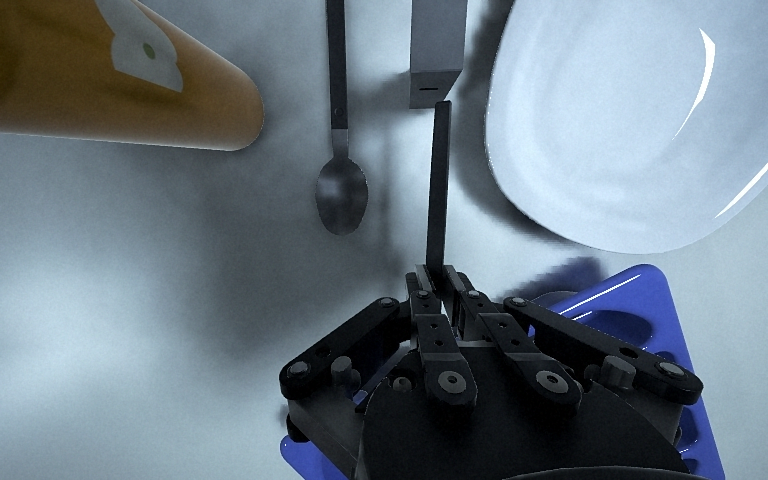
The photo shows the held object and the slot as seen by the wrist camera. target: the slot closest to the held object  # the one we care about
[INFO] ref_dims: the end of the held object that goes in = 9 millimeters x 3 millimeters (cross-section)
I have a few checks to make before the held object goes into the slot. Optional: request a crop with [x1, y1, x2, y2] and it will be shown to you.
[410, 60, 510, 160]
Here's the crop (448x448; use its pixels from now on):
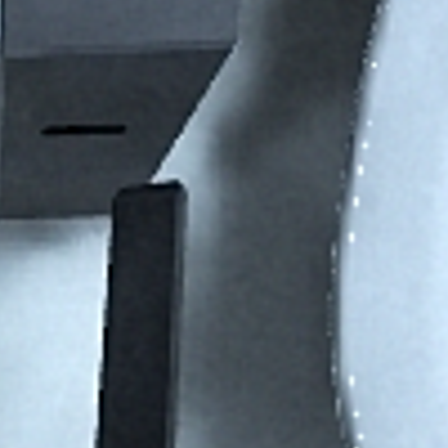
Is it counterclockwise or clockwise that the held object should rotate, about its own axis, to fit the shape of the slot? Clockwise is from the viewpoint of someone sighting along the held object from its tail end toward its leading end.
Clockwise
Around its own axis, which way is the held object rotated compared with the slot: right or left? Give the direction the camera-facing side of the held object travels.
Left
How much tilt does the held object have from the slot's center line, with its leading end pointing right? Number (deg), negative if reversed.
1
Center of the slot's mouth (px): (85, 130)
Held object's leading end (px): (150, 183)
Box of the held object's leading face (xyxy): [112, 176, 189, 190]
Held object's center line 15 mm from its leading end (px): (142, 321)
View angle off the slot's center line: 77 degrees
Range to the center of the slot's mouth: 16.1 cm
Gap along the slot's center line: 6.7 mm
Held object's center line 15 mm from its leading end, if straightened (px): (143, 321)
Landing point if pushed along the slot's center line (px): (154, 119)
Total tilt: 1 degree
